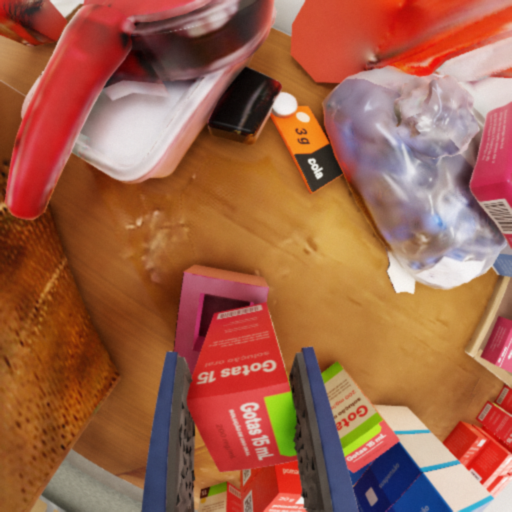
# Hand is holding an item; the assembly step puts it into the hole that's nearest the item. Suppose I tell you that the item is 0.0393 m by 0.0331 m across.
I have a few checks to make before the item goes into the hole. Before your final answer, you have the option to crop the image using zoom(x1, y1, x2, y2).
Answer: zoom(130, 260, 340, 470)
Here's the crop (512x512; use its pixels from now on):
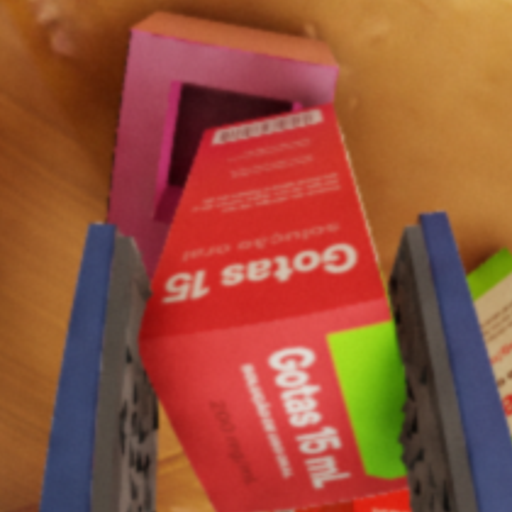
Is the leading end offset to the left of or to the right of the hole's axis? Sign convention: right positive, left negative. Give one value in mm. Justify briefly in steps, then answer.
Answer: Leading end at (285,185), hole at (224,165)
Gap along the axis ≈ 1.5 mm
Pushed straight in, it lands at (285,183)
Its miss has a component of 62.0 px right
Scale that way ≈ 3.85 px/mm
Offset = 62.0 / 3.85 = 16.1 mm
So: +16.1
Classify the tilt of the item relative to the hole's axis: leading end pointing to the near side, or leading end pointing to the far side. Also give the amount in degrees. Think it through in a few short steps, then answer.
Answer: If it were straight, the item would be seen about 22° from end-on
It's seen about 24° from end-on
Its back end leans 24 - 22 = 2° to the far side, so its leading end points to the near side
So: 2° to the near side
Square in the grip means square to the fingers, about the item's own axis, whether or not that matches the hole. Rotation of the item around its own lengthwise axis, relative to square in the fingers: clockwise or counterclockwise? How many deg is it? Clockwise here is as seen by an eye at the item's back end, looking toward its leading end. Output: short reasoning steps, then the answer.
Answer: Across its leading end, its midline runs from (223,197) to (348,171)
Square in the fingers, that would run from (221,186) to (349,183)
So it's rolled about 11° counterclockwise
So: 11° counterclockwise
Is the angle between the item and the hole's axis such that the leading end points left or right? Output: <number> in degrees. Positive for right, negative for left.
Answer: +1
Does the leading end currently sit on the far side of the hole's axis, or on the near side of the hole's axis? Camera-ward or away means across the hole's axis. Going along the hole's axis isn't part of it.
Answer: far side
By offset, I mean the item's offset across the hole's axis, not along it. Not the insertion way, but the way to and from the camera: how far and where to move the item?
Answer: 4.1 mm closer to the camera
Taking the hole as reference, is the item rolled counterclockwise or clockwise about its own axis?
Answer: counterclockwise
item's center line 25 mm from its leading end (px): (286,229)
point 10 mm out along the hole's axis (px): (221,178)
